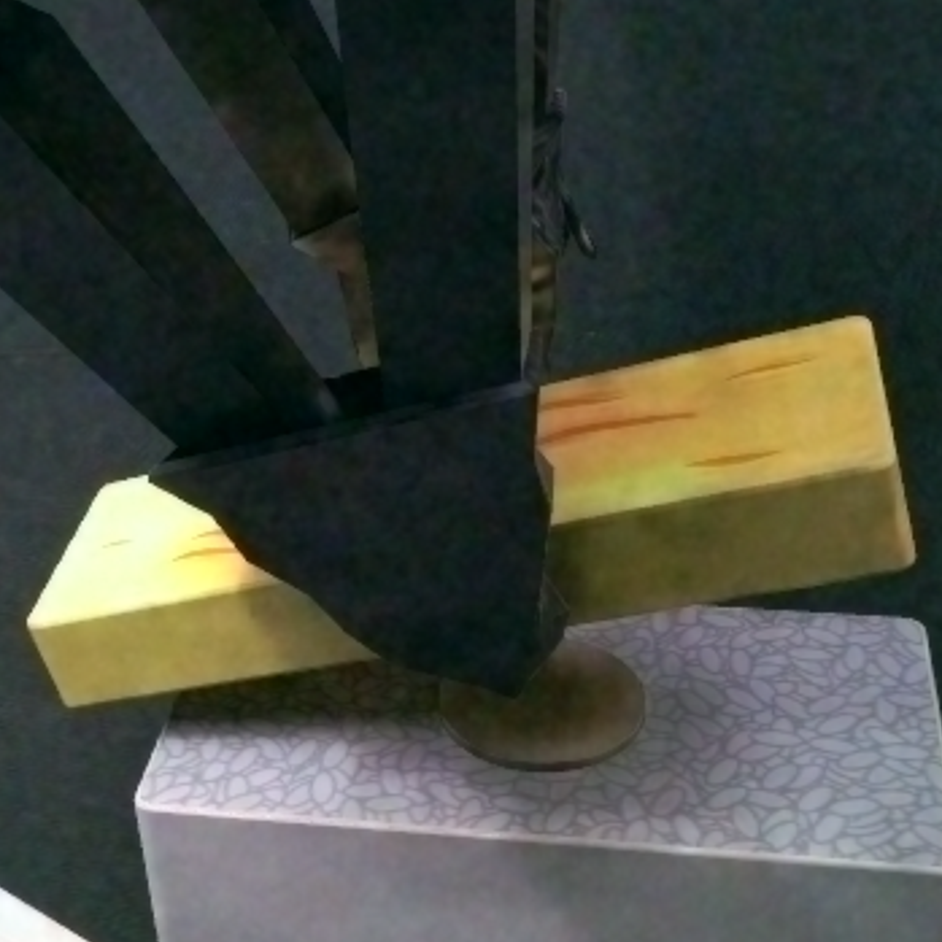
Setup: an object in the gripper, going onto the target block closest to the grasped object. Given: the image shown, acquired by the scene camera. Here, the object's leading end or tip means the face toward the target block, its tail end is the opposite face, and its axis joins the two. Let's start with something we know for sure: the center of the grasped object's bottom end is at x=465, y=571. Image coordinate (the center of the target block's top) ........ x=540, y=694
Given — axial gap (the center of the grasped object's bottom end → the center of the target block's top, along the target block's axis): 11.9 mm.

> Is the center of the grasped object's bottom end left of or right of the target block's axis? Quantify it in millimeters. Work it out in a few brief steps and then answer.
Leading end at x=465, y=571, target block at x=540, y=694
Gap along the axis ≈ 11.9 mm
Pushed straight on, it lands at x=469, y=676
Its miss has a component of 70.1 px left
Scale that way ≈ 10.85 px/mm
Offset = 70.1 / 10.85 = 6.5 mm
Final answer: 6.5 mm left
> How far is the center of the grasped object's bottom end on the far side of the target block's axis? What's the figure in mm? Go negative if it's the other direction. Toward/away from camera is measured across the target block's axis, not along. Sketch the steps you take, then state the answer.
Leading end at x=465, y=571, target block at x=540, y=694
Gap along the axis ≈ 11.9 mm
Pushed straight on, it lands at x=469, y=676
Its miss has a component of 18.6 px farther from the camera
Scale that way ≈ 6.62 px/mm
Offset = 18.6 / 6.62 = 2.8 mm
Final answer: 2.8
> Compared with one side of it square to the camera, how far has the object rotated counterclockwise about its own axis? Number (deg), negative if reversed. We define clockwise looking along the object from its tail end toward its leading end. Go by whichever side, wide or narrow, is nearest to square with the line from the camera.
-17
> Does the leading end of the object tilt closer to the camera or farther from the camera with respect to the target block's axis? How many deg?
2° closer
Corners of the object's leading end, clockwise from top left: x=137, y=567, x=889, y=415, x=920, y=577, x=63, y=719
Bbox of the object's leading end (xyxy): [63, 415, 920, 719]
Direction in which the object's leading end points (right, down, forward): [0.36, 0.83, 0.42]
